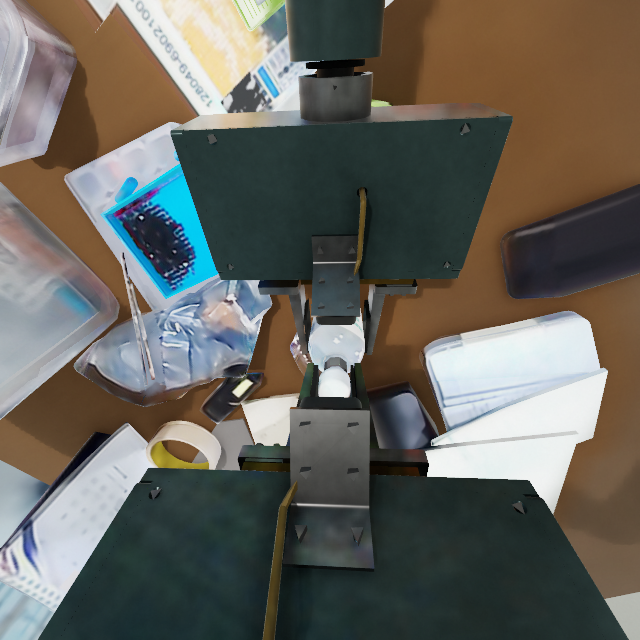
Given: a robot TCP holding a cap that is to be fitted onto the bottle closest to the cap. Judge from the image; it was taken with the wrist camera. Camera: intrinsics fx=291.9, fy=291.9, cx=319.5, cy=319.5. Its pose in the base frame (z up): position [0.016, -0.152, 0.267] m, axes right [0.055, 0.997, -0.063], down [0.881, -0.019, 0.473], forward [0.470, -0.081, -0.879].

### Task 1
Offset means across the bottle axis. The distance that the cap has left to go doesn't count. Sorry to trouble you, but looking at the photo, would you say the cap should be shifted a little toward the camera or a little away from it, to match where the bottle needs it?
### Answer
toward

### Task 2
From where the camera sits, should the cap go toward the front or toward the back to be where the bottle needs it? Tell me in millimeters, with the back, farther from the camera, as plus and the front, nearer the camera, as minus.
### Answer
-3.0 mm

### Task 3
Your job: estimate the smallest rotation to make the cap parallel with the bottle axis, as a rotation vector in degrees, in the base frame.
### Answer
[0, 8, 0]

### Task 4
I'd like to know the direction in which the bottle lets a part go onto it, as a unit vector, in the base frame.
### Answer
[0.00, 0.00, -1.00]

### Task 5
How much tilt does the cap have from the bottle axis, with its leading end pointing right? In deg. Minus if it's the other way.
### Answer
0

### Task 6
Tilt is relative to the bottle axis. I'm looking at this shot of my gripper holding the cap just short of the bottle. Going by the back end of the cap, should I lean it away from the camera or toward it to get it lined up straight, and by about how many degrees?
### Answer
Away from the camera, 8°

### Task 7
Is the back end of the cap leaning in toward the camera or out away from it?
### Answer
toward

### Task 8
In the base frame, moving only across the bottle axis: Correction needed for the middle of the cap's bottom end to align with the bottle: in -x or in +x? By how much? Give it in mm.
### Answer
-x, 3.0 mm
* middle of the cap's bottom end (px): (334, 381)
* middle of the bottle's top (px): (335, 374)
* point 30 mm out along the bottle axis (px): (334, 405)
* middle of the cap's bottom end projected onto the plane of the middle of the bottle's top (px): (334, 377)
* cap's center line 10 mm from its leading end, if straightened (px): (334, 391)
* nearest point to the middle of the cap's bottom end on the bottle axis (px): (335, 378)
